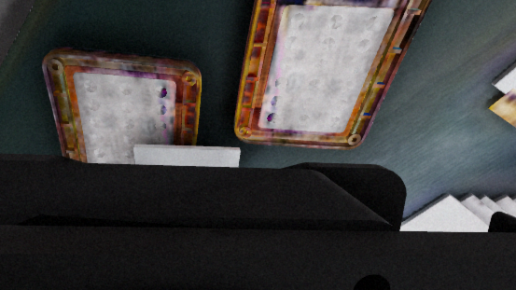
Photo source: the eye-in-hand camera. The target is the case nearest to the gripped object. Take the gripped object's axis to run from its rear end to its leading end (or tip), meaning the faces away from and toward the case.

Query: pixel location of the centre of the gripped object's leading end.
[185, 200]
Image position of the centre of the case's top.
[130, 188]
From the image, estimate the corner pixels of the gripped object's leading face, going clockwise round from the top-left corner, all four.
[134, 143], [239, 147], [226, 245], [141, 244]
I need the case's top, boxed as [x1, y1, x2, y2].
[33, 49, 204, 266]
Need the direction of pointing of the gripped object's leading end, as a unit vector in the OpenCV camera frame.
[-0.04, -0.55, 0.84]
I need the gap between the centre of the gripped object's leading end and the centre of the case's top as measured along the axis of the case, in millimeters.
7 mm
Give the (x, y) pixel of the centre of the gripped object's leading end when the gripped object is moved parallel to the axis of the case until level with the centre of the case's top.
[186, 189]
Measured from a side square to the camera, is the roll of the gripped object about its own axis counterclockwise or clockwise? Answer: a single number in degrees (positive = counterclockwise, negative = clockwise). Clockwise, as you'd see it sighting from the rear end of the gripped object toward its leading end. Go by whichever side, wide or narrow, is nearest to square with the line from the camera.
0
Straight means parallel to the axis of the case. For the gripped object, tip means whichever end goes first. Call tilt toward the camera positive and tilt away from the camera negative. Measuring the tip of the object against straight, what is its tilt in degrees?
-5°
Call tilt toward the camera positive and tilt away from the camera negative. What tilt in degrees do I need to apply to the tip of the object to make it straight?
+5°
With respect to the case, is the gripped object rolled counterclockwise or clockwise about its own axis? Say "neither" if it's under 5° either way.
neither
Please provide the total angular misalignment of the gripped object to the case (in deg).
5°
